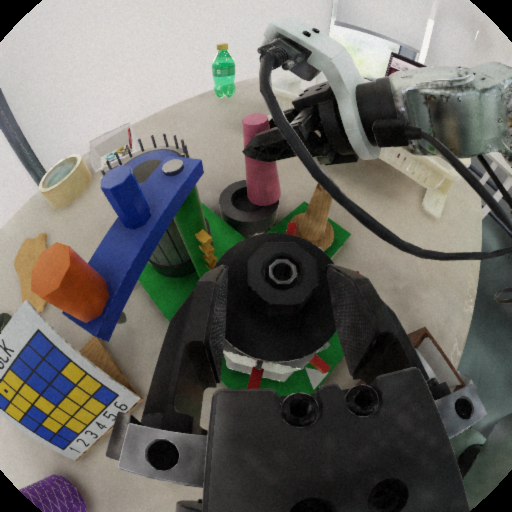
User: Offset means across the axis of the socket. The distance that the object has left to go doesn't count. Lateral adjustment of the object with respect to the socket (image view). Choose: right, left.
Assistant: Left

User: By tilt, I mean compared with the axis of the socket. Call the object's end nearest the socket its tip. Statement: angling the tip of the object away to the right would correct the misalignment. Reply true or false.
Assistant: false

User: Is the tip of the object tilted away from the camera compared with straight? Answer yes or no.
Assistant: yes

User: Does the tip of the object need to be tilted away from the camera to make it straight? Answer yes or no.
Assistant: no

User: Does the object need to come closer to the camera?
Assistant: Yes.
